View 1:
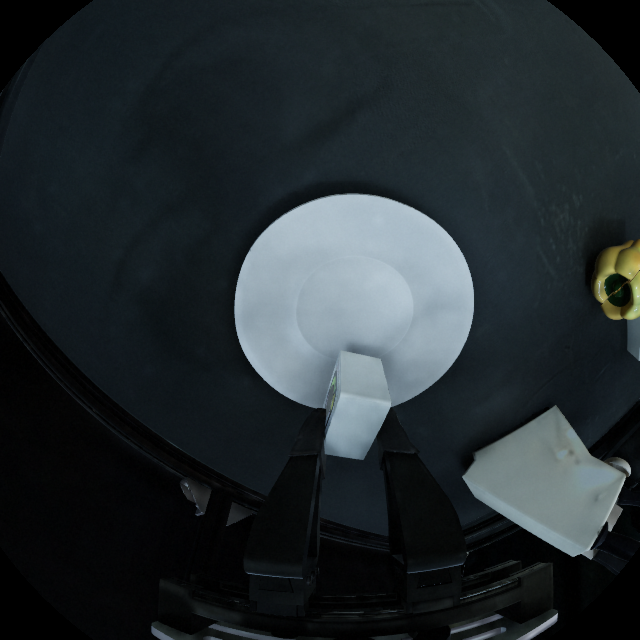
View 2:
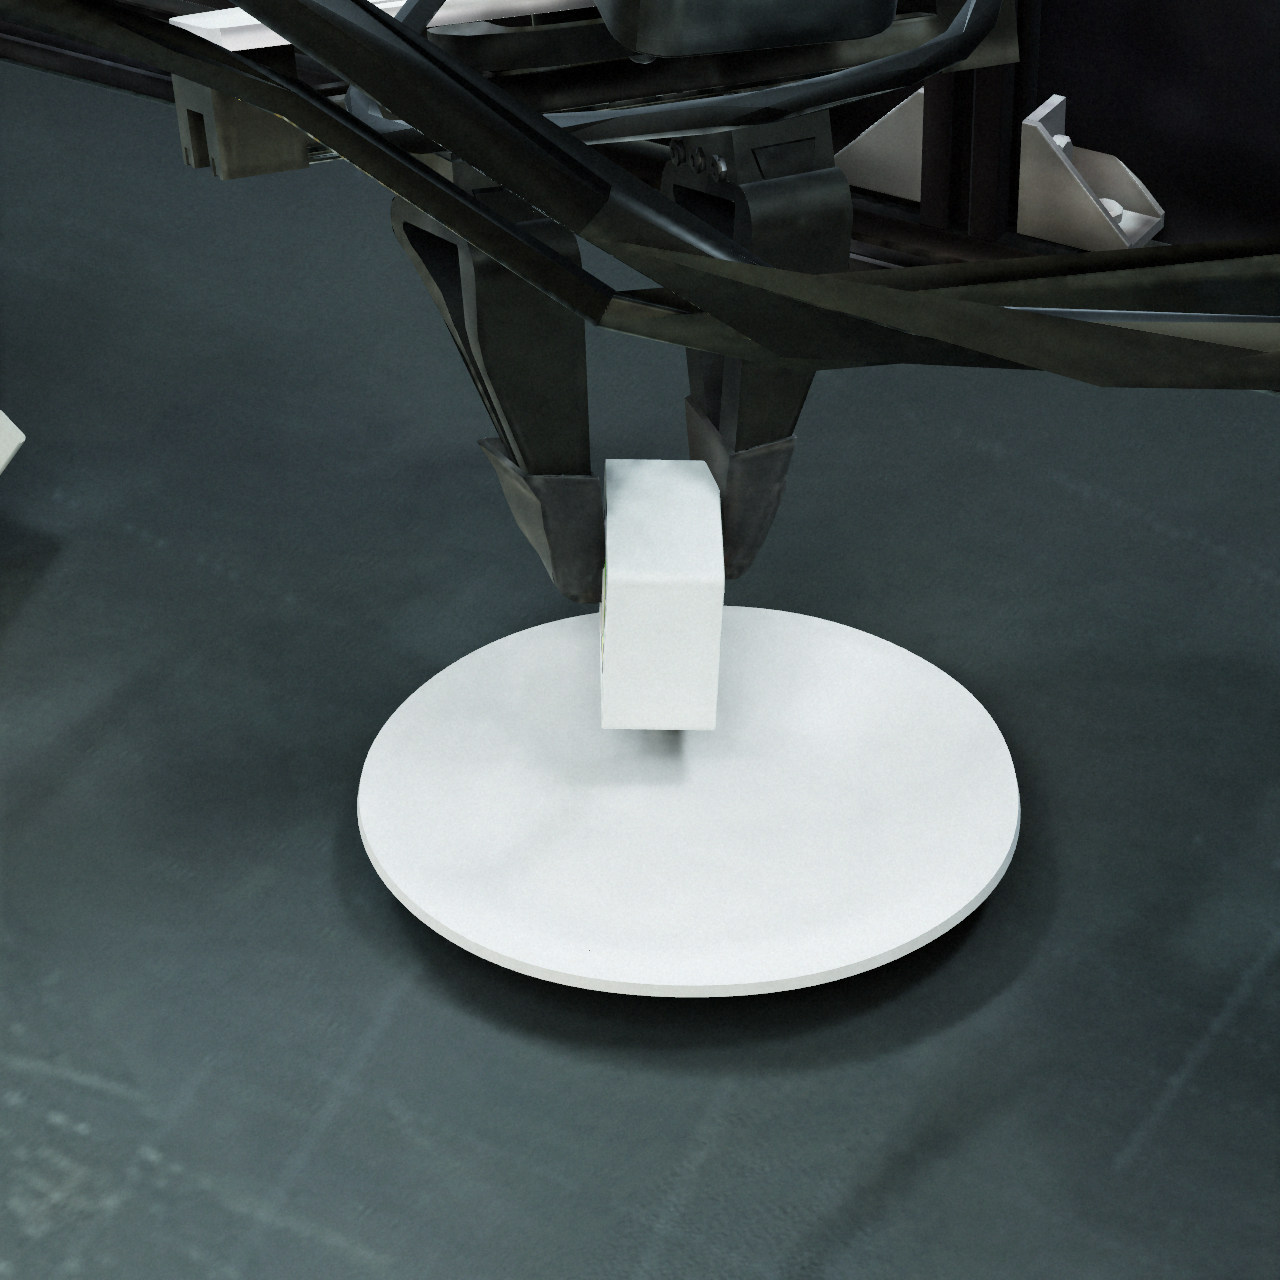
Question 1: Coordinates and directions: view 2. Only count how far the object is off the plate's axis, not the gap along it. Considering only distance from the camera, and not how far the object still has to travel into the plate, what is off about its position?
It is too far from the camera
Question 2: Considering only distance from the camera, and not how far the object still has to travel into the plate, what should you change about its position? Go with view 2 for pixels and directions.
Move it closer to the camera
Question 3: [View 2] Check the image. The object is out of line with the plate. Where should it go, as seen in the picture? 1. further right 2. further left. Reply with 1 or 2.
1
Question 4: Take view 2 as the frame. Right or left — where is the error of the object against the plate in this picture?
Left
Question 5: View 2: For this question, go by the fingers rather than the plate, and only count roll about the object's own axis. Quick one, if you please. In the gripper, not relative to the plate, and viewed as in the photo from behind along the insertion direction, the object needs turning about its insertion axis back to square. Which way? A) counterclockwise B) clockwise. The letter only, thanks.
A
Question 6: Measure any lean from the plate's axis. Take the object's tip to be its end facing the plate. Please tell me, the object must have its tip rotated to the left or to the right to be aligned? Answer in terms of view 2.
To the right.
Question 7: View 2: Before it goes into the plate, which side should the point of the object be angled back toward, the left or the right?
It should be angled back toward the right.
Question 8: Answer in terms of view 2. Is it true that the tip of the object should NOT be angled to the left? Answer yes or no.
yes
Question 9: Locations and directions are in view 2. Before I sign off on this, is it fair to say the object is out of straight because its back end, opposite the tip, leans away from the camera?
No
